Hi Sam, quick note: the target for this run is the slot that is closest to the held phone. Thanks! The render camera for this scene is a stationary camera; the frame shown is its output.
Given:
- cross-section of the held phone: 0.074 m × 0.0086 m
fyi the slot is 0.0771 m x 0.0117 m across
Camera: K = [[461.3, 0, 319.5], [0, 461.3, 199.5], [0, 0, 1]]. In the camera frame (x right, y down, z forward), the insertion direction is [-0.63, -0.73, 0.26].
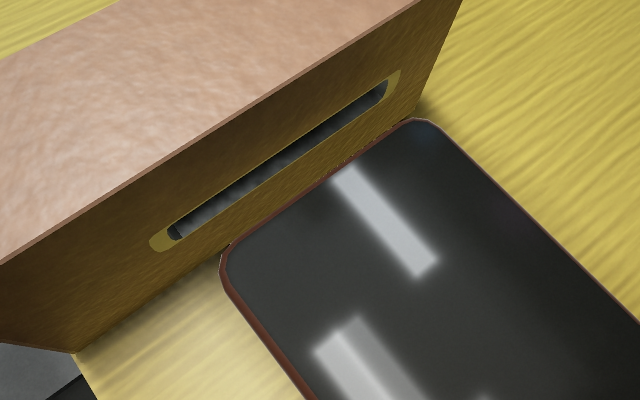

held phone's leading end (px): (320, 180)
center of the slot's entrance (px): (287, 156)
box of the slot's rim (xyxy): [167, 84, 387, 239]
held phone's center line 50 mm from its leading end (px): (452, 329)
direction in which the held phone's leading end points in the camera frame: [-0.64, -0.73, 0.26]
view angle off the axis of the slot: 68 deg
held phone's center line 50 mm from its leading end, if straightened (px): (452, 330)
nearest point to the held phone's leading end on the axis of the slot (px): (315, 189)
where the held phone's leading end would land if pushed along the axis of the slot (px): (290, 147)
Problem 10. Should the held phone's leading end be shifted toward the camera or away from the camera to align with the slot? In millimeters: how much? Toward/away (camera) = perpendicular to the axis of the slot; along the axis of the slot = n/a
away, 3.5 mm
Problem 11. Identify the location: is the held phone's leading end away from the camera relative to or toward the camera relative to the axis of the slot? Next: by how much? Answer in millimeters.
toward, 3.5 mm
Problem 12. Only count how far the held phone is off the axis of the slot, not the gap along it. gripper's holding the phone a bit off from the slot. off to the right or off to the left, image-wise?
to the right
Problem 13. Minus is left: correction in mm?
-2.4 mm
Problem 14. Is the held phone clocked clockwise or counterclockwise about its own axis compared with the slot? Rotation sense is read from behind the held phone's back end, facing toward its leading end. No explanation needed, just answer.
clockwise
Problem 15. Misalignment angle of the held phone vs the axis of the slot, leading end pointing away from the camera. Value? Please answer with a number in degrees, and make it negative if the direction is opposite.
0
